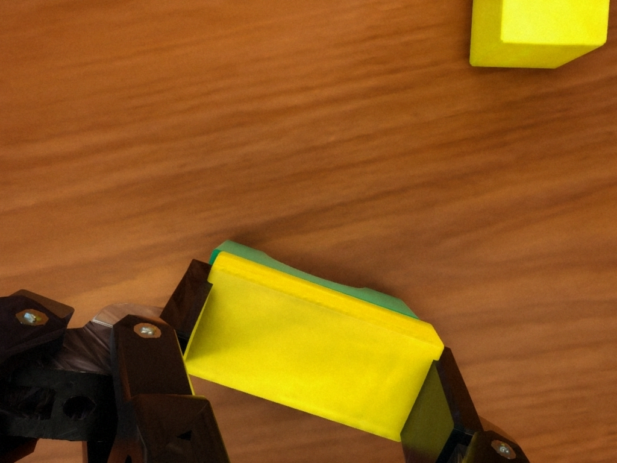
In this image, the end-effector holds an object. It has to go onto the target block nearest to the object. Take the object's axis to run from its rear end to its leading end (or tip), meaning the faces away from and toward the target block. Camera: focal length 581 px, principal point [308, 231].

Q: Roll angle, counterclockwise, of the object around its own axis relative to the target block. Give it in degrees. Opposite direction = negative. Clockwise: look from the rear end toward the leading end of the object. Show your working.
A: Across its leading end, its midline runs from [202, 298] to [412, 370]
Matched to the target block, that would run from [202, 300] to [413, 368]
So it's rolled about 1° clockwise
=> -1

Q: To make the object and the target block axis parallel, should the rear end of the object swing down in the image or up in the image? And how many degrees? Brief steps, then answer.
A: Leading end at [309, 335]
10 mm back along its center line: [310, 350]
If it were straight, that would be at [310, 345]
The difference has a component of 5.6 px down in the image
At about 3.89 px/mm, that's 5.6 / 3.89 = 1.4 mm
Its rear end leans asin(1.4 / 10) = 8° that way, so its leading end points up in the image
=> up, 8°

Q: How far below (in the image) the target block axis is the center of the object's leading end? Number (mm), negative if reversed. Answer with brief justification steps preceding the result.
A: Leading end at [309, 335], target block at [301, 334]
Gap along the axis ≈ 3.5 mm
Pushed straight on, it lands at [309, 331]
Its miss has a component of 2.1 px up in the image
Scale that way ≈ 3.57 px/mm
Offset = 2.1 / 3.57 = 0.6 mm
=> -0.6

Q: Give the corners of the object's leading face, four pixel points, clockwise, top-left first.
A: [220, 248], [433, 323], [392, 415], [185, 346]

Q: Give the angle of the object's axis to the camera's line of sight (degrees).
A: 23°

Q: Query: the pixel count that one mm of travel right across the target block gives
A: 3.6

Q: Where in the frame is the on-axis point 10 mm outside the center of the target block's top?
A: [301, 343]

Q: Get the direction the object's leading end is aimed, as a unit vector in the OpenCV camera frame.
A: [-0.03, -0.22, 0.98]

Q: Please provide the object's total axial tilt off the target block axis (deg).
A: 8°
